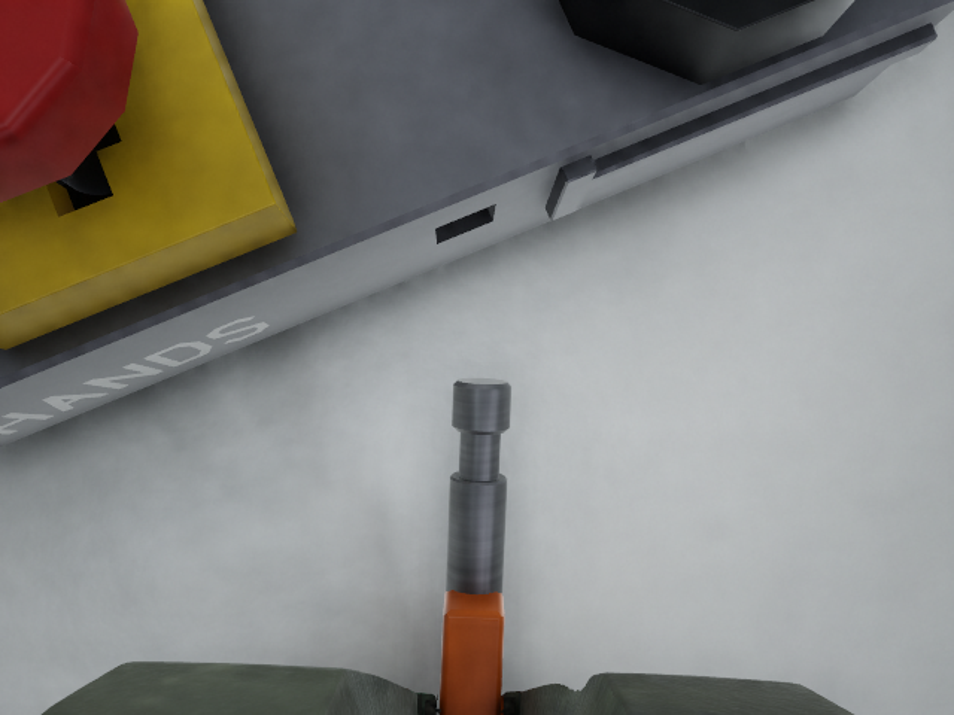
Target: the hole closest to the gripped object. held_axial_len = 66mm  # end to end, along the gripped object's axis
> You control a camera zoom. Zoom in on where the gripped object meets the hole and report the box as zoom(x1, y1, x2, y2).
zoom(290, 190, 760, 660)
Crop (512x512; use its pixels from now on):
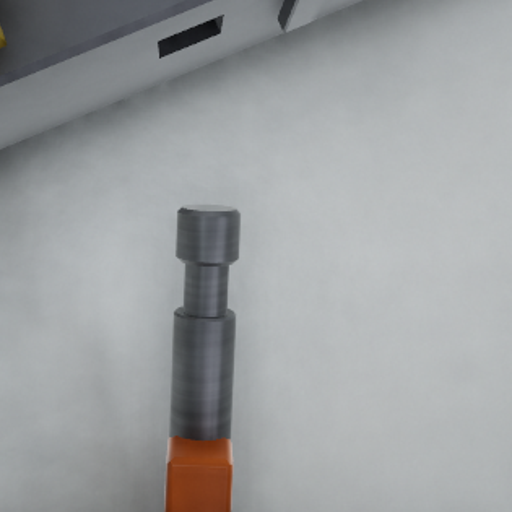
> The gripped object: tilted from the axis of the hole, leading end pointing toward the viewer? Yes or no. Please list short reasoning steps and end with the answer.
If it were straight, the gripped object would be seen about 87° from end-on
It's seen about 97° from end-on
Its tail end leans 97 - 87 = 10° away from the viewer, so its leading end points toward the viewer
Final answer: yes
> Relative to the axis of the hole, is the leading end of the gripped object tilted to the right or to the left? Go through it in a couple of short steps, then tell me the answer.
Leading end at (209, 207)
30 mm back along its center line: (199, 440)
If it were straight, that would be at (304, 433)
The difference has a component of 102.5 px to the left
At about 7.97 px/mm, that's 102.5 / 7.97 = 12.9 mm
Its tail end leans asin(12.9 / 30) = 25° that way, so its leading end points to the right
Final answer: right
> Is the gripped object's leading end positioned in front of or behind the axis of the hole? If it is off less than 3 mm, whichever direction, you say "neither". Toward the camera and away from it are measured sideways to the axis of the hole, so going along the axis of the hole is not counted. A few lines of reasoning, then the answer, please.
Leading end at (209, 207), hole at (190, 36)
Gap along the axis ≈ 22.8 mm
Pushed straight in, it lands at (139, 42)
Its miss has a component of 15.2 px toward the viewer
Scale that way ≈ 1.81 px/mm
Offset = 15.2 / 1.81 = 8.4 mm
Final answer: in front
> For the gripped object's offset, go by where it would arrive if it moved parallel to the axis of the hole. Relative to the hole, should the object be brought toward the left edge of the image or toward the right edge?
It should be brought toward the right edge.
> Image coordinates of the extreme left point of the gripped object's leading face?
(177, 206)
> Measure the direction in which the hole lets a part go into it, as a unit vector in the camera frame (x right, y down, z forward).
[-0.39, -0.92, 0.07]
